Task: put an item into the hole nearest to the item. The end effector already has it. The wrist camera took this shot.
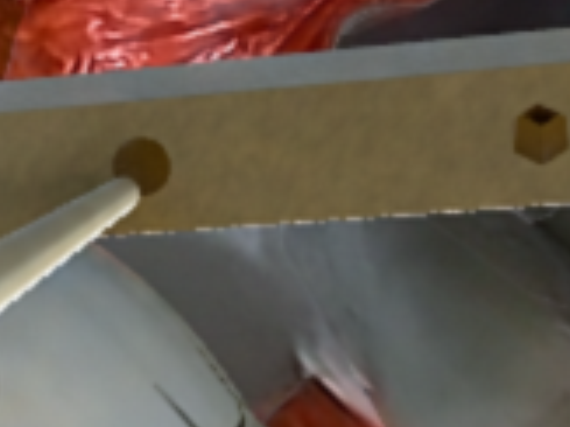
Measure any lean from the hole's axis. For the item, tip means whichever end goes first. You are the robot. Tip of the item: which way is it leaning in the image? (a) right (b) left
a
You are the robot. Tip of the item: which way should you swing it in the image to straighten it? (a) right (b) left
b
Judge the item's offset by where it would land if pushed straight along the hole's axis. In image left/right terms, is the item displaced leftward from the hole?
Yes
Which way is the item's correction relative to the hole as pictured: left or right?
Right
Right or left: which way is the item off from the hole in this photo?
It's off to the left.
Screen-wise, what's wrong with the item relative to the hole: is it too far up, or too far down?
It's too far down on the screen.
